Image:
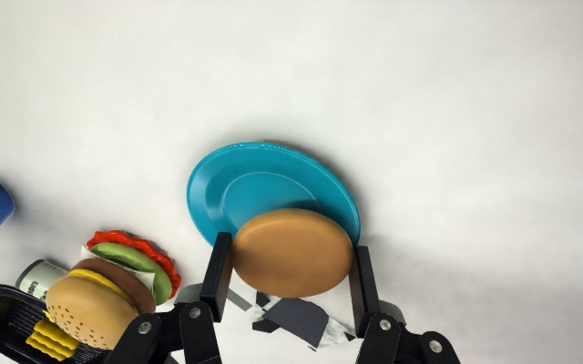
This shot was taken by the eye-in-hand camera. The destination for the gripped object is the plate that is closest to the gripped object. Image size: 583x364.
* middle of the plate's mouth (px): (268, 222)
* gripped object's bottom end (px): (292, 250)
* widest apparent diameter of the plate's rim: 162 px
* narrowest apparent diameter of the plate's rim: 113 px
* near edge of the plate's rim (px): (288, 158)
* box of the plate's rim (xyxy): [193, 153, 349, 275]
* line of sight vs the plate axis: 47 deg
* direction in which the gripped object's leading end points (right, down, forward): [0.02, -0.59, 0.81]
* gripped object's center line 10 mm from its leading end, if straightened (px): (287, 264)
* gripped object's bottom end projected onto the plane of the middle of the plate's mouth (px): (294, 240)
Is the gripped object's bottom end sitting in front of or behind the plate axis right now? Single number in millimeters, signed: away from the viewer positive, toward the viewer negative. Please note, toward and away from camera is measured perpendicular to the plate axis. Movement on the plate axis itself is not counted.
6.8
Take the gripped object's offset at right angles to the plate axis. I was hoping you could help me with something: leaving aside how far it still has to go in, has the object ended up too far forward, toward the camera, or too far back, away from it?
back
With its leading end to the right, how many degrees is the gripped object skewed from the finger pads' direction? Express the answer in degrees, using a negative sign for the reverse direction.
-1
